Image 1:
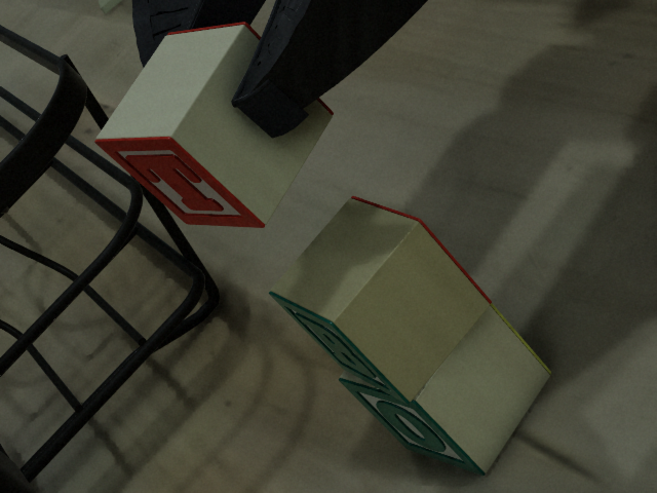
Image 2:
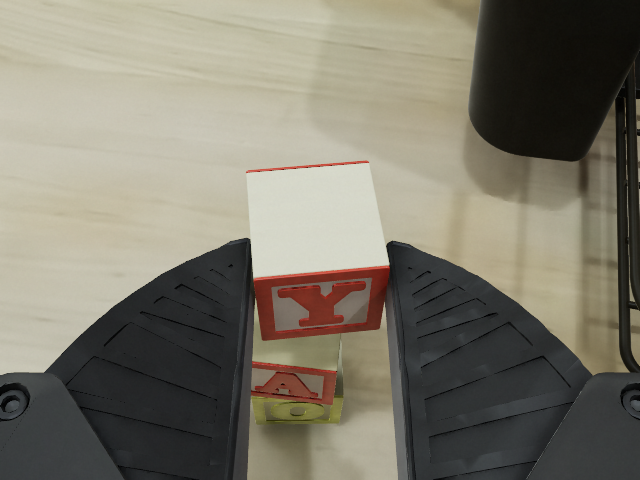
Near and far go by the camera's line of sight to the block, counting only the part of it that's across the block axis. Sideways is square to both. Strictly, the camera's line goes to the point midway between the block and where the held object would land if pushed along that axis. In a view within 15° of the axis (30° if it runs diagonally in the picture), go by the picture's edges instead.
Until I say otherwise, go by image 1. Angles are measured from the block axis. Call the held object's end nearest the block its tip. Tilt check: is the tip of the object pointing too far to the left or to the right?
right

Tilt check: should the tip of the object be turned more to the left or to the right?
left

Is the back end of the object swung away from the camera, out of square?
No

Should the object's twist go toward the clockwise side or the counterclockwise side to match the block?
clockwise

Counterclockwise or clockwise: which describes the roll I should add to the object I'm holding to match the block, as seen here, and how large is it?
Clockwise, 13°.

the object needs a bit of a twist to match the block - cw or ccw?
cw

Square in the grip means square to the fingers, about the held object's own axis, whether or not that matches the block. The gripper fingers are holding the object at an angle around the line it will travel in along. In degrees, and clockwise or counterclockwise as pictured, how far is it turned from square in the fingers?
6 degrees, counterclockwise

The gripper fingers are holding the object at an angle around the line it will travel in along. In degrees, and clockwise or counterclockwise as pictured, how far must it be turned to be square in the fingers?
6 degrees, clockwise

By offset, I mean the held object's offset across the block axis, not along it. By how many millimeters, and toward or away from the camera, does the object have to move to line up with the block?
6.2 mm toward the camera.
